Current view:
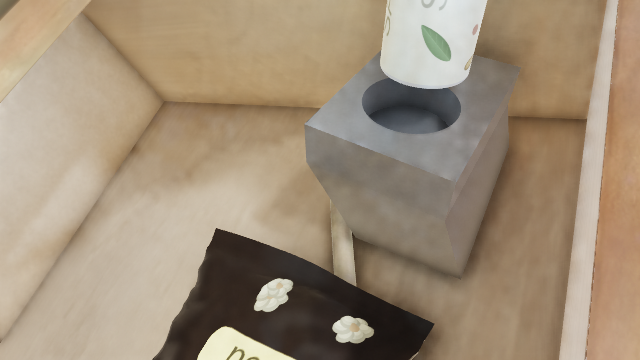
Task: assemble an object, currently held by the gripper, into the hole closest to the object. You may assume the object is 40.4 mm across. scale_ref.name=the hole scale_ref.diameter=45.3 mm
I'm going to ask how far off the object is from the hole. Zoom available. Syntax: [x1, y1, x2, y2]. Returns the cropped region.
[310, 0, 500, 190]
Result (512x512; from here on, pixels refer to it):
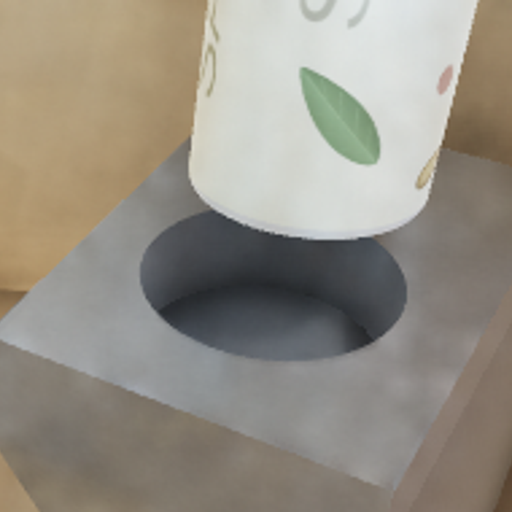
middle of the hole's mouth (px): (271, 277)
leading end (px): (304, 189)
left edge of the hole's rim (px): (141, 260)
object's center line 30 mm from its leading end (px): (337, 10)
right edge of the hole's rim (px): (407, 294)
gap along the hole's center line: 10 mm
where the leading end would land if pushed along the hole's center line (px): (296, 237)
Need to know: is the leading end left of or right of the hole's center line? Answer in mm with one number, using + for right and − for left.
+3
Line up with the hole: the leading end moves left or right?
left
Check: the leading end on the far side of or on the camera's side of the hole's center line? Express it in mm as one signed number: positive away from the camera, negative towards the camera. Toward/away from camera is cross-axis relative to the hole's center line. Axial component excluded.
+13
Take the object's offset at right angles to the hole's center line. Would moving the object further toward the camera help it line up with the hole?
Yes
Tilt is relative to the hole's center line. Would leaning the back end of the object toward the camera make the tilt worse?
No
